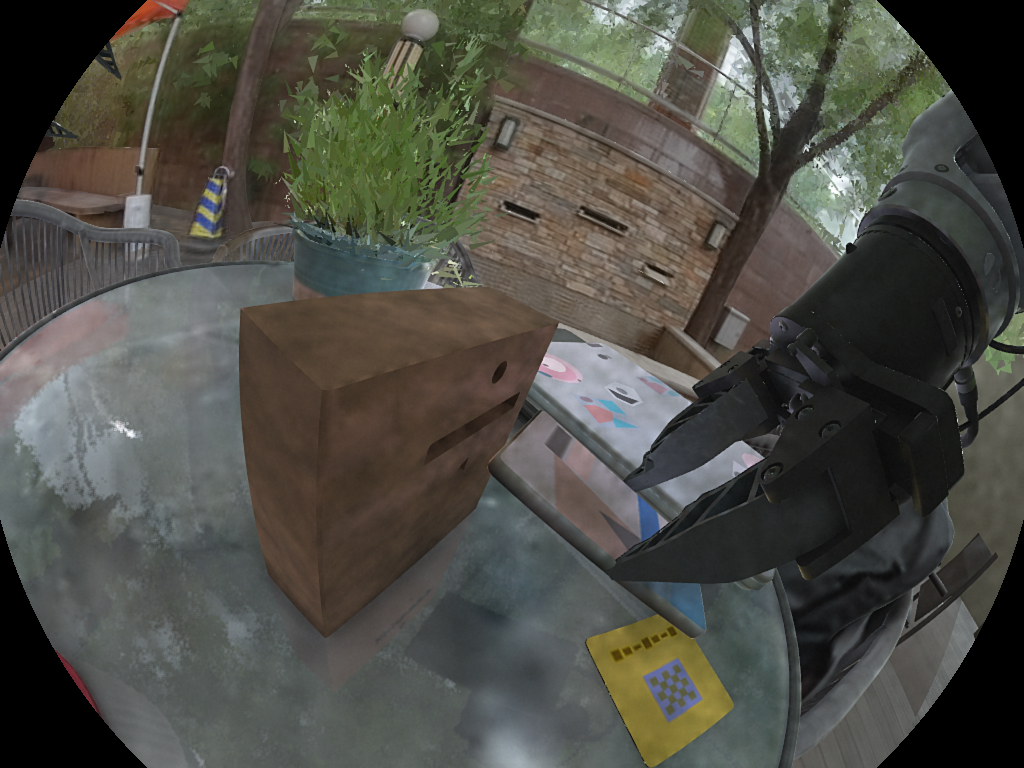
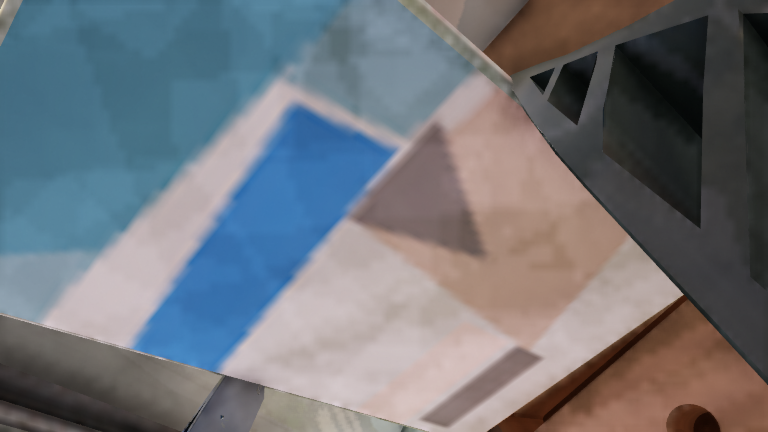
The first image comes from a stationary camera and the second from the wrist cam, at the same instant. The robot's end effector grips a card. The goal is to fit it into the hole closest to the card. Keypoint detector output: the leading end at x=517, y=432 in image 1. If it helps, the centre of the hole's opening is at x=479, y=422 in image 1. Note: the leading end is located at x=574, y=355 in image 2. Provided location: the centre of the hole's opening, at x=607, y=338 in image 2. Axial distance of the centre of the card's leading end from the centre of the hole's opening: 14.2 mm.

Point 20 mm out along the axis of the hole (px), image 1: x=521, y=450
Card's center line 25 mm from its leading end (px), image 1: x=564, y=474
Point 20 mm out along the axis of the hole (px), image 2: x=578, y=323
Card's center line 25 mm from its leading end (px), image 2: x=499, y=318
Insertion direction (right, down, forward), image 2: [0.59, 0.31, 0.74]
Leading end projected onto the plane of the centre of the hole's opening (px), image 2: x=595, y=363
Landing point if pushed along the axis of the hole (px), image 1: x=488, y=413
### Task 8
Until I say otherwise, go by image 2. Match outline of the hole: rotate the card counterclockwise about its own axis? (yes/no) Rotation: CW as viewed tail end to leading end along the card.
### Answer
Yes
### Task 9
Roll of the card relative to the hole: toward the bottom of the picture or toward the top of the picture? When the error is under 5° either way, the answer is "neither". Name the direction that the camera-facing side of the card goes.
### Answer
Down
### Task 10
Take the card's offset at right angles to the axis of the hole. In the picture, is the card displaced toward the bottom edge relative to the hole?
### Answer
Yes
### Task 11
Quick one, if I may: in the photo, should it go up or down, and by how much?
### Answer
Up, 6.2 mm
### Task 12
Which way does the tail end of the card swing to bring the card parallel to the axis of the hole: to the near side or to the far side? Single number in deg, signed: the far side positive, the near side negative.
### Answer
-15
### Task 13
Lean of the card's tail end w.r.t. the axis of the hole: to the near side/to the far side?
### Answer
Far side
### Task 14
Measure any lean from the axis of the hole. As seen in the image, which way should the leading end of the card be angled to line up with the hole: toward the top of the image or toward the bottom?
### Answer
top
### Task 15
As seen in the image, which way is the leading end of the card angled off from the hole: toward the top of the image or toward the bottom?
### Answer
bottom
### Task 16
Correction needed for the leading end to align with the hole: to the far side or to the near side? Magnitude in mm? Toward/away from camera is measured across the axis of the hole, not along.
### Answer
0.3 mm to the near side
